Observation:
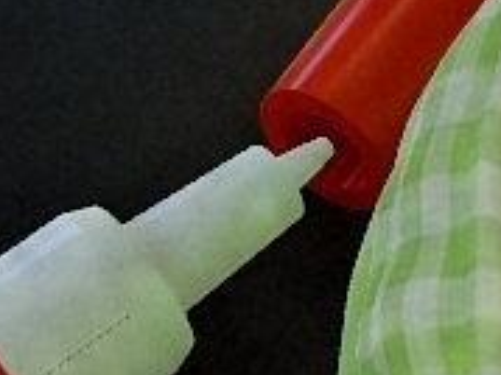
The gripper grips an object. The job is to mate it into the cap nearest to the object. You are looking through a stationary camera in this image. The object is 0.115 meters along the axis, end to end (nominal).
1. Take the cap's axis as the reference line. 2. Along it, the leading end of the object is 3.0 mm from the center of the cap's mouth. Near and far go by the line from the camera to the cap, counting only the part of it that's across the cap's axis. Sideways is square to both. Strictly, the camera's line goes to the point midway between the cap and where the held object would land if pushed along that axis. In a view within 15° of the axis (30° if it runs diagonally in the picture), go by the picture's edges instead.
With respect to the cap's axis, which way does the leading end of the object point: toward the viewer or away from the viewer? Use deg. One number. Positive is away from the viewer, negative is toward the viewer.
-10
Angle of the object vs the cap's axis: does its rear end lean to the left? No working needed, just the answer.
Yes
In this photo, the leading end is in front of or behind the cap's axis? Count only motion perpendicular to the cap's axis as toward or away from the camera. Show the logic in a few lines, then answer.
Leading end at [329, 144], cap at [323, 152]
Gap along the axis ≈ 3.0 mm
Pushed straight in, it lands at [346, 123]
Its miss has a component of 36.9 px toward the viewer
Scale that way ≈ 5.2 px/mm
Offset = 36.9 / 5.2 = 7.1 mm
Final answer: In front
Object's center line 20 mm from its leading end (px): [162, 263]
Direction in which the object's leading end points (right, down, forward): [0.79, -0.59, 0.18]
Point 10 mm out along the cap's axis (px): [265, 220]
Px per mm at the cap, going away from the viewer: 4.9
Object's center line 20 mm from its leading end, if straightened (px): [202, 291]
